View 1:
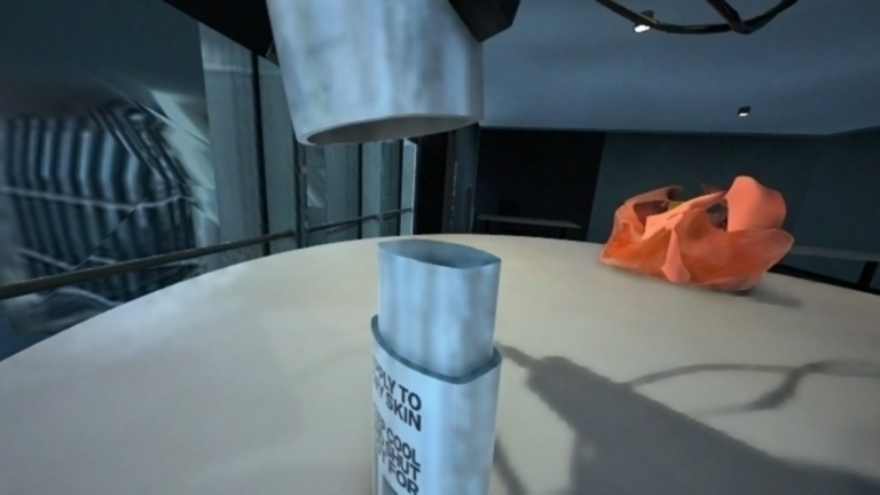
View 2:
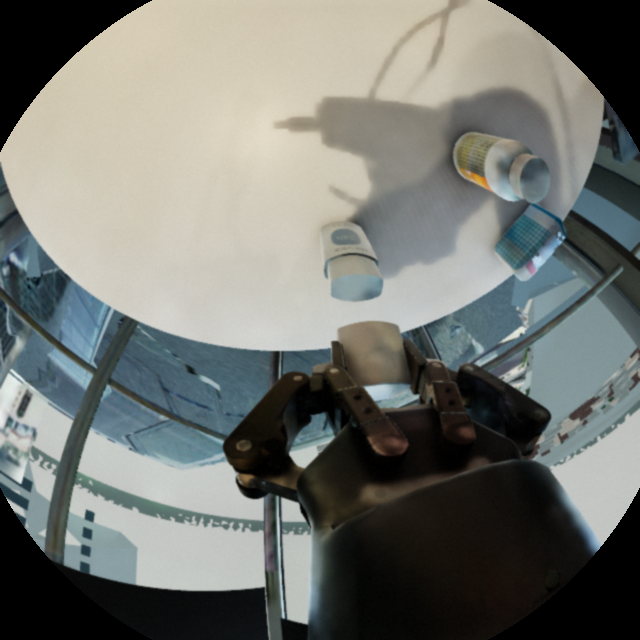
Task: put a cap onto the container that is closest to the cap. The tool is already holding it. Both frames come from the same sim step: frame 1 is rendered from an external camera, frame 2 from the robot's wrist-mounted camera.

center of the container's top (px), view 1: [433, 249]
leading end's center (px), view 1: [380, 135]
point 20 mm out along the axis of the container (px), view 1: [435, 177]
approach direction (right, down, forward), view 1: [-0.04, 0.98, 0.21]
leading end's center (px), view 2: [367, 333]
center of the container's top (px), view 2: [357, 288]
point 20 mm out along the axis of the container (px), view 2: [361, 305]
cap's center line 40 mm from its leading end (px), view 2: [375, 385]
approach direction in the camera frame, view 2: [-0.05, -0.69, 0.73]
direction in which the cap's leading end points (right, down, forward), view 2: [-0.03, -0.79, 0.61]
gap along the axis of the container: 27.4 mm
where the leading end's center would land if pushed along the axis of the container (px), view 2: [361, 308]
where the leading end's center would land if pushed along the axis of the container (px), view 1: [380, 262]

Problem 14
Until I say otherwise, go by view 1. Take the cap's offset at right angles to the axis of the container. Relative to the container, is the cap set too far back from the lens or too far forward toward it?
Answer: Too far forward toward the lens, 15.3 mm.

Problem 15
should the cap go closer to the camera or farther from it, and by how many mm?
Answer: farther from the camera, 15.3 mm

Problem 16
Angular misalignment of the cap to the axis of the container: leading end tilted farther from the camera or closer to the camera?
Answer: farther

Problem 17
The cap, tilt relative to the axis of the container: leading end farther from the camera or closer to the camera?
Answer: farther

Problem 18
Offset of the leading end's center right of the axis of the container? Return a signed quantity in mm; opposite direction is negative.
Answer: -13.2

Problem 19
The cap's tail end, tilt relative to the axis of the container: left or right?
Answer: left

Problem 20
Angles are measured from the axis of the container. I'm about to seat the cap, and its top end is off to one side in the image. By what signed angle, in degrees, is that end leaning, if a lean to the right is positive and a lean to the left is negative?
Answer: -8°

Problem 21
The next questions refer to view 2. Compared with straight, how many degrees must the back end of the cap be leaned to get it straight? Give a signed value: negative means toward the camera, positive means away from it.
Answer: -8°

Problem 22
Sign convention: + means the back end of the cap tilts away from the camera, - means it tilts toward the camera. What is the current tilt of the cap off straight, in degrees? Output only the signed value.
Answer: +8
